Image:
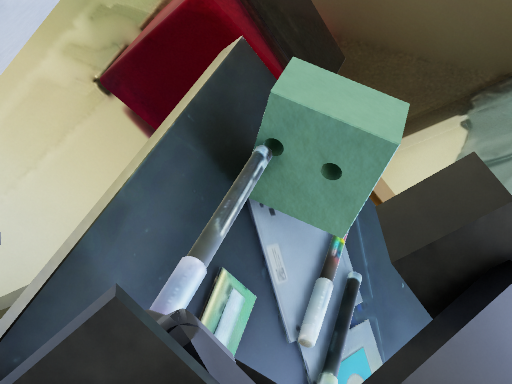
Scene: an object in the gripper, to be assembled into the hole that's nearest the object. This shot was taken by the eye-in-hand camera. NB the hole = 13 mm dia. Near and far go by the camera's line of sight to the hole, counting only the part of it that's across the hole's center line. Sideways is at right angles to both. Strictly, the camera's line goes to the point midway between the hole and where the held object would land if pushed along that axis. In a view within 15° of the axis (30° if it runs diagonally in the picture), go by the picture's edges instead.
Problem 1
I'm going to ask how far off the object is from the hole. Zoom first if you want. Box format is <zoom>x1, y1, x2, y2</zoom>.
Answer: <zoom>230, 120, 330, 220</zoom>
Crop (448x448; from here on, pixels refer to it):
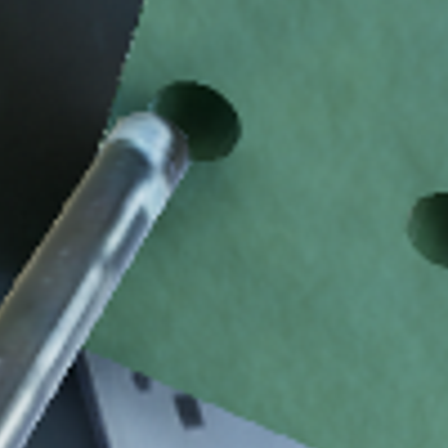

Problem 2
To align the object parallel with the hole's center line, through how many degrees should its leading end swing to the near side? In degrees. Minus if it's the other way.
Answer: 3

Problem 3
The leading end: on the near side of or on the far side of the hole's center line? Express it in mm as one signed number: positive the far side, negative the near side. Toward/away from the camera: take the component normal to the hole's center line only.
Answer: 4.5
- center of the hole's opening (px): (194, 121)
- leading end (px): (152, 144)
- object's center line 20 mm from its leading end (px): (99, 230)
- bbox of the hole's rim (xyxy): [149, 81, 240, 161]
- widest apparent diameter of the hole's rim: 98 px
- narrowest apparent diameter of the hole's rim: 73 px
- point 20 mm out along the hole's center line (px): (144, 213)
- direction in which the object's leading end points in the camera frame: [0.34, -0.60, 0.73]
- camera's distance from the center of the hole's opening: 28.1 cm
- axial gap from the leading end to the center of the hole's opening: 3.1 mm
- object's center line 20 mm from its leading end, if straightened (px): (99, 237)
